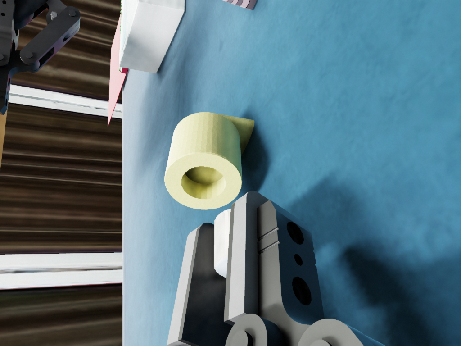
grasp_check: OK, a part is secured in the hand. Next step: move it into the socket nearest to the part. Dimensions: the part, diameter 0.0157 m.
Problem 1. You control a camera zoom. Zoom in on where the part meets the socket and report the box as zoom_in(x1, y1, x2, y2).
zoom_in(130, 90, 320, 280)
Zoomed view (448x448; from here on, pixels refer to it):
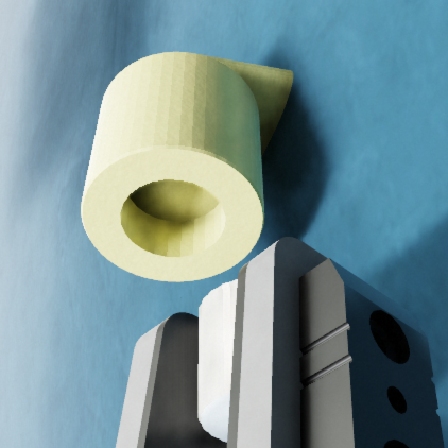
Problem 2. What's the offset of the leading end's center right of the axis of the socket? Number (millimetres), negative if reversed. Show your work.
Leading end at (255, 310), socket at (173, 220)
Gap along the axis ≈ 33.3 mm
Pushed straight in, it lands at (250, 160)
Its miss has a component of 75.9 px right
Scale that way ≈ 5.74 px/mm
Offset = 75.9 / 5.74 = 13.2 mm
Answer: 13.2
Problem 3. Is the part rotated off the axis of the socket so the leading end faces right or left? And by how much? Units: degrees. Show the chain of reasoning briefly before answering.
Leading end at (255, 310)
10 mm back along its center line: (259, 374)
If it were straight, that would be at (258, 369)
The difference has a component of 1.8 px right
At about 7.76 px/mm, that's 1.8 / 7.76 = 0.2 mm
Its tail end leans asin(0.2 / 10) = 1° that way, so its leading end points left
Answer: Left, 1°
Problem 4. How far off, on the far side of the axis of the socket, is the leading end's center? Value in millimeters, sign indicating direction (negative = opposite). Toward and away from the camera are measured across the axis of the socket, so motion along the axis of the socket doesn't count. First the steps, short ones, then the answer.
Leading end at (255, 310), socket at (173, 220)
Gap along the axis ≈ 33.3 mm
Pushed straight in, it lands at (250, 160)
Its miss has a component of 61.5 px closer to the camera
Scale that way ≈ 4.36 px/mm
Offset = 61.5 / 4.36 = 14.1 mm
Answer: -14.1
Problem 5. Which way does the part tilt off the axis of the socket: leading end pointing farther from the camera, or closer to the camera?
Closer
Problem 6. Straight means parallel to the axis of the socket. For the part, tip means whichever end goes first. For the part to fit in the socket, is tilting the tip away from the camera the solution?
Yes
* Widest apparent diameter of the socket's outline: 106 px
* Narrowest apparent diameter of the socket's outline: 77 px
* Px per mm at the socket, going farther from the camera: 4.1
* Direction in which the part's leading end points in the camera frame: [-0.03, -0.73, 0.68]
